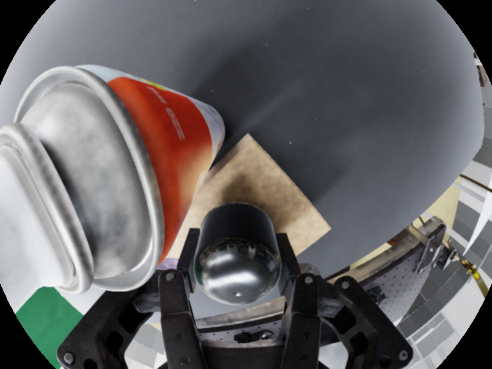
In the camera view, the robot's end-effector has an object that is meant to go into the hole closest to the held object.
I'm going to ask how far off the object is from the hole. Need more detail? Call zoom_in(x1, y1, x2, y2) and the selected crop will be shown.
zoom_in(150, 150, 330, 330)
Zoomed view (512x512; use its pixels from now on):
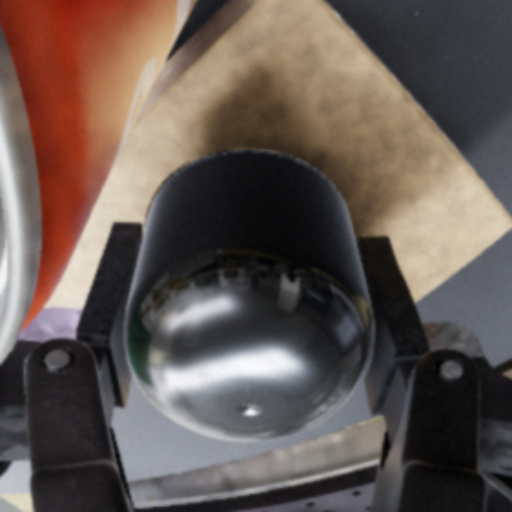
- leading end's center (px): [248, 239]
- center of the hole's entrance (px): [245, 239]
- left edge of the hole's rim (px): [144, 238]
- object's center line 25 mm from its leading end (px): [248, 307]
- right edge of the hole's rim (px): [346, 236]
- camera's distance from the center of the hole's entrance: 14.2 cm
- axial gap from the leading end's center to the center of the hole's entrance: 5.3 mm
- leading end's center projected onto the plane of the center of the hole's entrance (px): [248, 227]
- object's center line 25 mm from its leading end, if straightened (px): [250, 305]
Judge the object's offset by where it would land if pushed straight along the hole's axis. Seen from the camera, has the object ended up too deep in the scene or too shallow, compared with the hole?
Too shallow
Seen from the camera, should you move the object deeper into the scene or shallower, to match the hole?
Deeper
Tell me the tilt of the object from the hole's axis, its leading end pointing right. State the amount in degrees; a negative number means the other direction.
1
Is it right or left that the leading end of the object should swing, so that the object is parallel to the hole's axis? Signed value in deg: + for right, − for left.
-1
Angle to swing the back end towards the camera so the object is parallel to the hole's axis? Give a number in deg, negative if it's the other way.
1
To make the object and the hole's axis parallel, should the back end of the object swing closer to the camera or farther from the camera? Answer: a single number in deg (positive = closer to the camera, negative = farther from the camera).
1
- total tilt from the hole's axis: 2 deg
